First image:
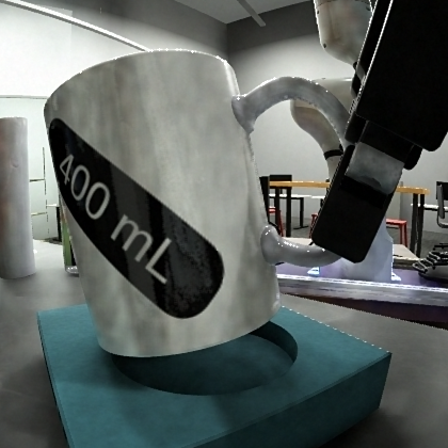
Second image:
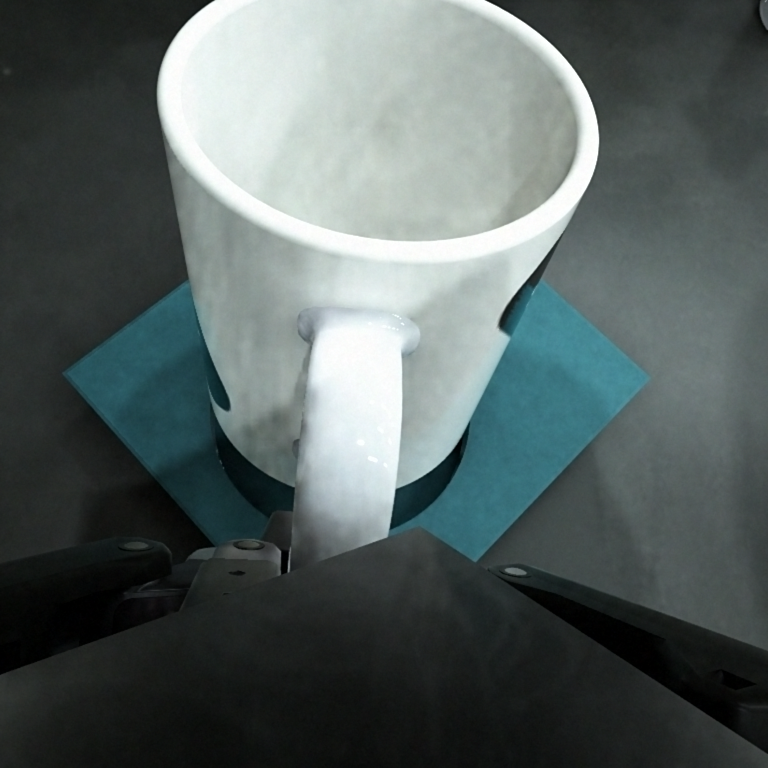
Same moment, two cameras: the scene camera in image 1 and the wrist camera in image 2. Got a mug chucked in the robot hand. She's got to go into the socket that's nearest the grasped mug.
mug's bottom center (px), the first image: (188, 319)
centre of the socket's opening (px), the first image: (204, 343)
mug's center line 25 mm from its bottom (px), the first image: (177, 265)
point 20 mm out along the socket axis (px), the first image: (203, 302)
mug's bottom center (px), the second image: (343, 375)
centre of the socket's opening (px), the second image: (342, 407)
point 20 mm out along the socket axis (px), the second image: (344, 386)
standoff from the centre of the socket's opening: 11.4 mm
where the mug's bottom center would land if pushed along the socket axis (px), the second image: (342, 387)
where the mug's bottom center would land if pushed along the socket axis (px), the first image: (189, 341)
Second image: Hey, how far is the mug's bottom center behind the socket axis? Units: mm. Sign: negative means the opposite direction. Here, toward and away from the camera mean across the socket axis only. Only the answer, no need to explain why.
7.1
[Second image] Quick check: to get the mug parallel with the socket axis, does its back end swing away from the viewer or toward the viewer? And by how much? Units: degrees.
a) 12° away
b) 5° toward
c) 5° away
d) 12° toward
d
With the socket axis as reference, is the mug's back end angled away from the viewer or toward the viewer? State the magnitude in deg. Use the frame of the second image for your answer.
12° away
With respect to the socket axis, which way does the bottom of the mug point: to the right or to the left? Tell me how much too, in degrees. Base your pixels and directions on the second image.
1° left
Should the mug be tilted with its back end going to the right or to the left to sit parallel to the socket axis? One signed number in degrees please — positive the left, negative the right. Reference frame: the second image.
1
